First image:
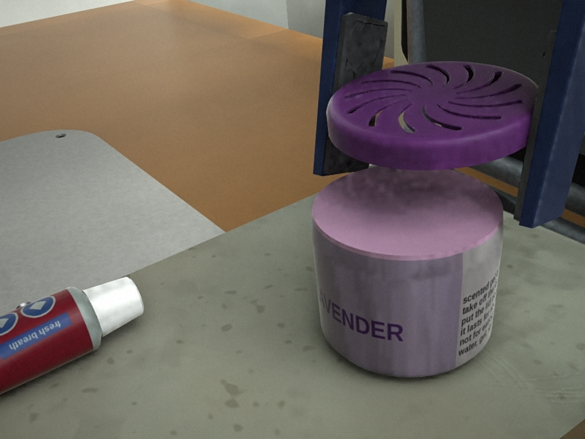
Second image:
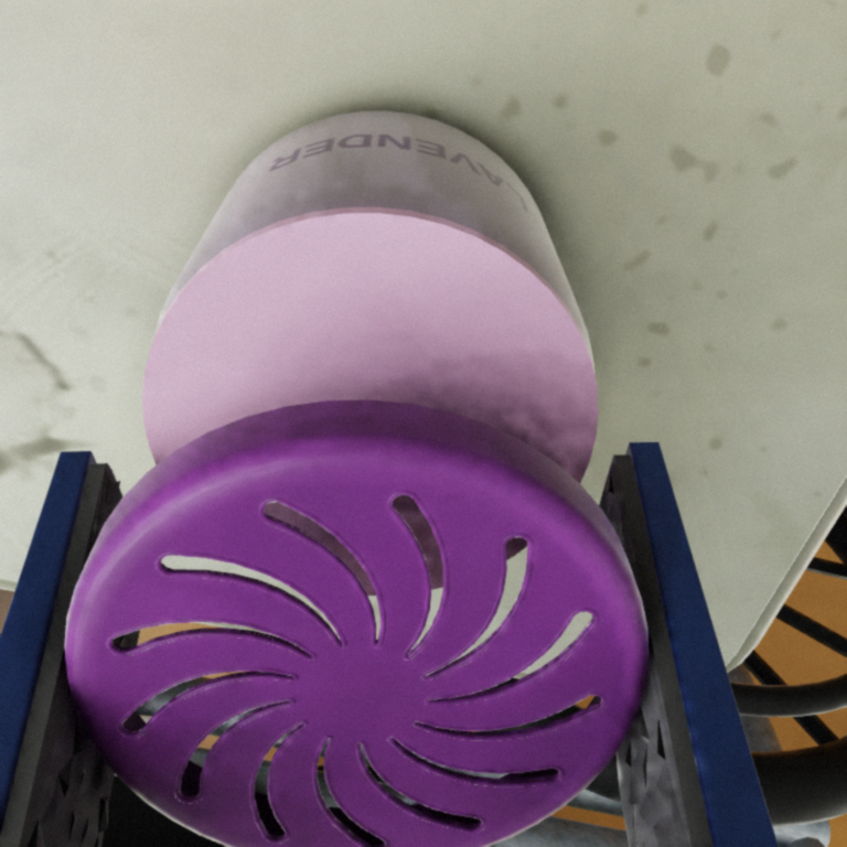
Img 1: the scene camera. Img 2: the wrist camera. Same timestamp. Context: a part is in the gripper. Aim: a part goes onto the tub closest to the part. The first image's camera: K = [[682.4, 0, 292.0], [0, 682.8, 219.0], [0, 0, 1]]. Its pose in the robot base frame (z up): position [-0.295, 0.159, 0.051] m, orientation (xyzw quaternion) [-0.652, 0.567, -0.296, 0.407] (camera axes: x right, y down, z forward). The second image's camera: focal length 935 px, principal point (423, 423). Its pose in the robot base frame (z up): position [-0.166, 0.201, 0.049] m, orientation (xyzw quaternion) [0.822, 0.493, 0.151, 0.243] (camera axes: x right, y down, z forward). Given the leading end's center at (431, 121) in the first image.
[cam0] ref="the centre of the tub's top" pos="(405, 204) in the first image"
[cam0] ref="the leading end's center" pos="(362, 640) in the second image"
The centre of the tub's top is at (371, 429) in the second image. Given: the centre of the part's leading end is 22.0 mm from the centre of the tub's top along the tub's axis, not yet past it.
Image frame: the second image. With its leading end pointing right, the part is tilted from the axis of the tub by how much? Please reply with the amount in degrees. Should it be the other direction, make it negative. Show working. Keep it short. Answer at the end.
Leading end at (362, 640)
10 mm back along its center line: (359, 707)
If it were straight, that would be at (357, 710)
The difference has a component of 1.5 px right
At about 9.57 px/mm, that's 1.5 / 9.57 = 0.2 mm
Its back end leans asin(0.2 / 10) = 1° that way, so its leading end points left
=> -1
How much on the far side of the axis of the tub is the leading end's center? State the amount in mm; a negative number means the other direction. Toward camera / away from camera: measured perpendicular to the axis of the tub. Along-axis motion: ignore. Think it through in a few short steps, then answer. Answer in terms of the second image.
The second image: leading end at (362, 640), tub at (371, 429)
The first image: leading end at (431, 121), tub at (405, 204)
Let g be the gap along the axis, d the offset away from the second image's camera, and s the offset to the right in the second image
s ≈ 0.5 mm
In the second image it looks 24.0 mm out along the axis: 0.55 g + 0.83 d = 24.0
In the first image it looks 25.0 mm out along the axis: 0.88 g + 0.39 d + 0.27 s = 25.0
Solving: g = 21.9 mm, d = 14.4 mm
=> 14.4
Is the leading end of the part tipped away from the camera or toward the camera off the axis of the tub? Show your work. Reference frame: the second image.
If it were straight, the part would be seen about 46° from end-on
It's seen about 43° from end-on
Its back end leans 46 - 43 = 3° toward the camera, so its leading end points away from the camera
=> Away
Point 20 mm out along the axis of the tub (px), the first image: (405, 143)
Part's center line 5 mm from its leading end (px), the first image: (431, 105)
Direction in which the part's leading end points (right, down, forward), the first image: [0.12, 0.85, 0.52]
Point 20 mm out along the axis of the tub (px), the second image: (364, 532)
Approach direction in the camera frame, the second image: [-0.01, -0.55, 0.84]
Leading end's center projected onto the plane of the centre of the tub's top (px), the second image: (369, 517)
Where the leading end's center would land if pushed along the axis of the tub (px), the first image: (430, 186)
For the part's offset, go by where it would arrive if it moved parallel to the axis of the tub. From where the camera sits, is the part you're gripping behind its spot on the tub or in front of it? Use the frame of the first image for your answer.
Behind
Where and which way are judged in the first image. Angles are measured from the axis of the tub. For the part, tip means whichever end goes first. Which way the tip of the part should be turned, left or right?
It should be turned to the left.
